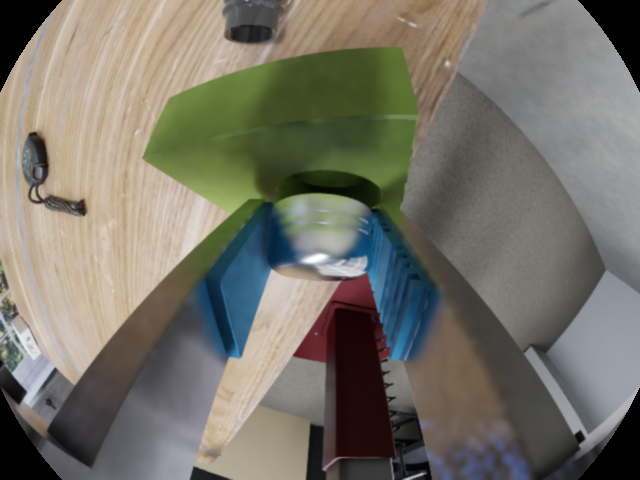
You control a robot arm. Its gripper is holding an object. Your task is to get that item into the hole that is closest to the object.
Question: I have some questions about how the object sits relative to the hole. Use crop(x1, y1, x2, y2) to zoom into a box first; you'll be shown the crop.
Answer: crop(210, 130, 440, 360)
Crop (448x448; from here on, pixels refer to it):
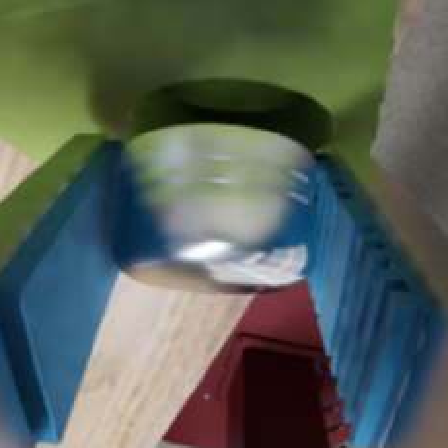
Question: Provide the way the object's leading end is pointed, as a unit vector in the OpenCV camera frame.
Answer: [0.05, -0.96, 0.27]
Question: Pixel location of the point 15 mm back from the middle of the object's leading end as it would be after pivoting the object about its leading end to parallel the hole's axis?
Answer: (212, 254)
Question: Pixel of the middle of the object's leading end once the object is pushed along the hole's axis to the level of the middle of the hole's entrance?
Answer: (221, 120)
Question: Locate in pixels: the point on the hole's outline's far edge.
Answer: (228, 162)
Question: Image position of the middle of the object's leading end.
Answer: (218, 167)
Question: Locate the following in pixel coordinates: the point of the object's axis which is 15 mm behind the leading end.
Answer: (213, 253)
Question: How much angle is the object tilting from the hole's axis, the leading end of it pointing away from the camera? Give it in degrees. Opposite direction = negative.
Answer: 3
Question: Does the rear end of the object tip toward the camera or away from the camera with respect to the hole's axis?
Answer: toward
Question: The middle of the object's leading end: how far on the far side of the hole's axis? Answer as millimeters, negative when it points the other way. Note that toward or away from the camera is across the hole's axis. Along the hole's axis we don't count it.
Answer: -3.4
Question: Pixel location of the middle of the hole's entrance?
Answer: (232, 129)
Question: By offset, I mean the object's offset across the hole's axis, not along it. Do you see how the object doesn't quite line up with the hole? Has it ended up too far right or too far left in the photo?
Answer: It's ended up too far left.
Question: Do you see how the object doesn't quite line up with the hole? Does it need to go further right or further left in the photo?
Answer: It needs to go further right.
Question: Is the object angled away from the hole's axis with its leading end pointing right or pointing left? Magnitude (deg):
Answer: 1° left
